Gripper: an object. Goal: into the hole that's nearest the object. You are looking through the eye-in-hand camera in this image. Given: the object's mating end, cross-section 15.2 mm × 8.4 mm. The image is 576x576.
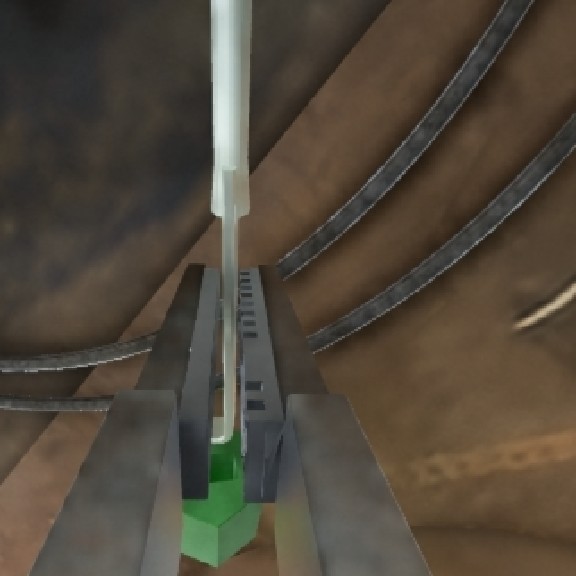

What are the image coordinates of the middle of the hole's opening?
(210, 468)
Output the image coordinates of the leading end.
(206, 431)
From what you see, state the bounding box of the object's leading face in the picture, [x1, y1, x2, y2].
[182, 418, 229, 446]
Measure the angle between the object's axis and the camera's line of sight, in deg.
38 degrees
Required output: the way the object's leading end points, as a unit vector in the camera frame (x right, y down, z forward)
[0.00, 0.68, 0.73]
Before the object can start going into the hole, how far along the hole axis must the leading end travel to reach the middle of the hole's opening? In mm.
17.3 mm
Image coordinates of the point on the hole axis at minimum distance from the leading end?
(209, 441)
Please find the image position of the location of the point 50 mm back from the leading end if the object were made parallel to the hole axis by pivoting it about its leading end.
(202, 297)
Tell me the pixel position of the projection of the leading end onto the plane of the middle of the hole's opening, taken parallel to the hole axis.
(207, 459)
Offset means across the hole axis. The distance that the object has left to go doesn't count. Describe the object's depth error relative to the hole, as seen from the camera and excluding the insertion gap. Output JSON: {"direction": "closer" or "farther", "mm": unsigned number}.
{"direction": "farther", "mm": 3.0}
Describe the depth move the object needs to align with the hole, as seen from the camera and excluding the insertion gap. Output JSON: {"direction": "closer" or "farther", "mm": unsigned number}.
{"direction": "closer", "mm": 3.0}
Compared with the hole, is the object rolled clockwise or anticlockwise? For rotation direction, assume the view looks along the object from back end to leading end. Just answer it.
clockwise
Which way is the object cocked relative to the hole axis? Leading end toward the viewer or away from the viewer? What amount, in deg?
toward, 8 degrees
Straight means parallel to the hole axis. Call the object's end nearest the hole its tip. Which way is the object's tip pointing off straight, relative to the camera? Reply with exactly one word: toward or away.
toward
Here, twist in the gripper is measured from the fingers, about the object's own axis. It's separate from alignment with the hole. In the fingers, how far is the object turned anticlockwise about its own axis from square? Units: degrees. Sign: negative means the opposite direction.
-5
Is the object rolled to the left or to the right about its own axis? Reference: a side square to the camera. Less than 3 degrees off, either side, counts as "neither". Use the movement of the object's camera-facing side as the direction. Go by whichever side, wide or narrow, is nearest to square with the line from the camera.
left
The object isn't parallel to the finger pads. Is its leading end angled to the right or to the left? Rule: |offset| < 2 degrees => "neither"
neither
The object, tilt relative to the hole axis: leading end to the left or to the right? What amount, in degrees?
right, 1 degree
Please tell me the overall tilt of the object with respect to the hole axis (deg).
8 degrees
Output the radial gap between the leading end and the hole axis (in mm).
3.2 mm
